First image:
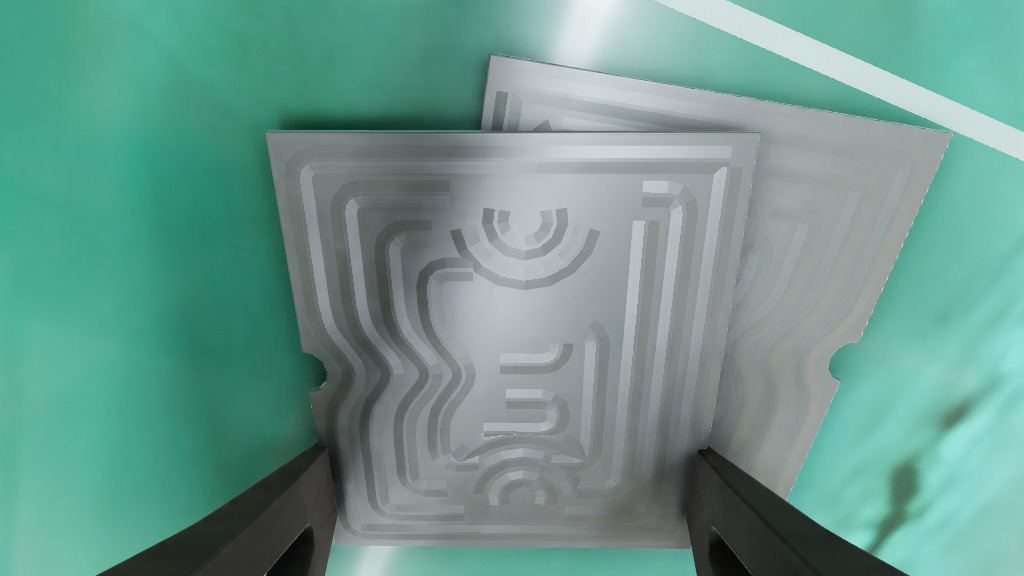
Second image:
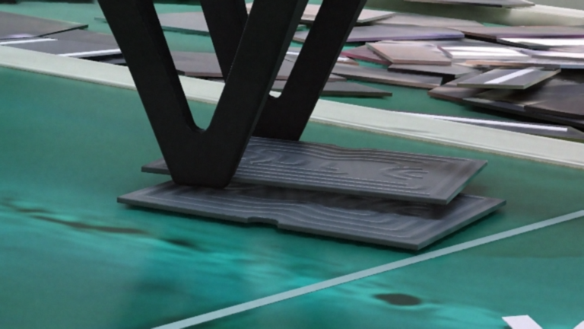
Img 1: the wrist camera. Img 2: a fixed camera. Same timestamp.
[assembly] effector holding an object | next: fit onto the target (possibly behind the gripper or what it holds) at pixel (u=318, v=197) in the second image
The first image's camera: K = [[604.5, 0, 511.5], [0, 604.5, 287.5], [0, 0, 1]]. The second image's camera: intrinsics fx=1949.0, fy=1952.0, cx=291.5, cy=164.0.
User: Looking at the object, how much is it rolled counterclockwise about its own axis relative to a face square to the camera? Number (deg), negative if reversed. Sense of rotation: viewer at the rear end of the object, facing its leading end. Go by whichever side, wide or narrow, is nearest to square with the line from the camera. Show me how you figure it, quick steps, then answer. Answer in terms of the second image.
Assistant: Across its leading end, its midline runs from x=181, y=154 to x=468, y=185
Square to the camera, that would run from x=174, y=159 to x=469, y=180
So it's rolled about 13° clockwise
So: -13
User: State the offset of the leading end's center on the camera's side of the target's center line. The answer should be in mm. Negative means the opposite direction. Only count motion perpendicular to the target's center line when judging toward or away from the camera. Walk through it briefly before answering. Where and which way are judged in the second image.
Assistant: The second image: leading end at x=322, y=170, target at x=318, y=197
The first image: leading end at x=512, y=368, target at x=657, y=334
Let g be the gap along the axis, d the offset away from the second image's camera, and s the offset to the right in the second image
s ≈ 0.5 mm
In the second image it looks 7.5 mm out along the axis: 0.98 g + 0.19 d = 7.5
In the first image it looks -24.4 mm across the axis (right is positive): -0.97 d + 0.24 s = -24.4
Solving: g = 2.8 mm, d = 25.3 mm
So: -25.3
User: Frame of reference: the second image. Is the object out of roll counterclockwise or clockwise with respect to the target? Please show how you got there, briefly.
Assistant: Across its leading end, its midline runs from x=181, y=154 to x=468, y=185
Matched to the target, that would run from x=189, y=151 to x=462, y=189
So it's rolled about 9° counterclockwise
So: Counterclockwise
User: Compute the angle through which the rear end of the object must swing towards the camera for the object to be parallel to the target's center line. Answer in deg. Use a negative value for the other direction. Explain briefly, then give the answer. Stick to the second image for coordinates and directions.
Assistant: If it were straight, the object would be seen about 80° from end-on
It's seen about 81° from end-on
Its rear end leans 81 - 80 = 1° farther from the camera, so its leading end points closer to the camera
So: 1
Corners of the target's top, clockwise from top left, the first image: x=487, y=49, x=958, y=131, x=775, y=532, x=427, y=488
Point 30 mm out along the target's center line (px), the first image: x=708, y=449
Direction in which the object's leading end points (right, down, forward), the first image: [0.01, -0.42, 0.91]
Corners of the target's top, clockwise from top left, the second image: x=115, y=196, x=234, y=158, x=508, y=199, x=419, y=244
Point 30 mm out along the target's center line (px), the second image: x=326, y=82
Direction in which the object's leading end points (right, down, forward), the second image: [-0.07, 0.98, 0.16]
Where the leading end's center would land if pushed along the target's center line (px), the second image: x=321, y=179
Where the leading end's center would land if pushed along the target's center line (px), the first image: x=512, y=359
